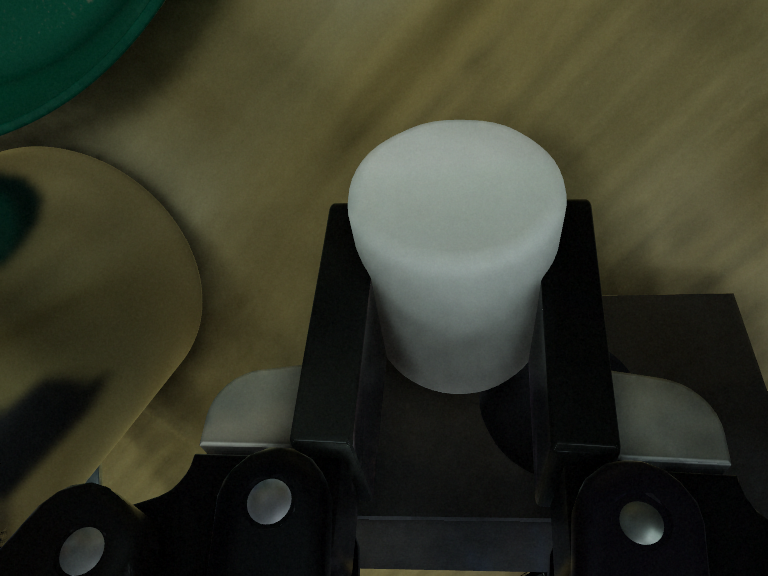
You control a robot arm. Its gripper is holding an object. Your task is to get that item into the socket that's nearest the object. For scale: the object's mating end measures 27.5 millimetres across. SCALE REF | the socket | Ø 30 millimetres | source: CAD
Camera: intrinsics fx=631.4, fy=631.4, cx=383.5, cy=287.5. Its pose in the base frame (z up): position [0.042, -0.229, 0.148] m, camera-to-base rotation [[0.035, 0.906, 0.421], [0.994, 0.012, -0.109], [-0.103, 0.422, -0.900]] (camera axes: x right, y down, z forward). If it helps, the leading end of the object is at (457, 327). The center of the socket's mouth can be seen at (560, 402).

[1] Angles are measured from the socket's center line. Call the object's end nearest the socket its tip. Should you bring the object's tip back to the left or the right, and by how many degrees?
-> The left, 2°
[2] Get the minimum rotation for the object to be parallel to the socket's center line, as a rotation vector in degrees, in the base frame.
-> [-1, 3, -1]
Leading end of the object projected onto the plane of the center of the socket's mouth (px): (456, 383)
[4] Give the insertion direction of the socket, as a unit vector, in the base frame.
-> [0.87, 0.00, -0.50]
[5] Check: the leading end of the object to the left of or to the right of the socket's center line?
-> Left
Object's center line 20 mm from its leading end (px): (455, 246)
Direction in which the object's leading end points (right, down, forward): [0.10, 0.61, 0.78]
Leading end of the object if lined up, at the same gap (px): (579, 346)
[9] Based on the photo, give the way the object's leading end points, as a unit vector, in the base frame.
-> [0.89, 0.03, -0.46]
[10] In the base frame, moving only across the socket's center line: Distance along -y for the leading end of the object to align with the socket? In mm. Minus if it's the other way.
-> -19.4
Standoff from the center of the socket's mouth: 20.6 mm
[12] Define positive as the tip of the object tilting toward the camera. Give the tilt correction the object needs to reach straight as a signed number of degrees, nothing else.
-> -2
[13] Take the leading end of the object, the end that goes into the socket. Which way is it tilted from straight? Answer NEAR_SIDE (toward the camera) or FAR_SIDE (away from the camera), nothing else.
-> NEAR_SIDE
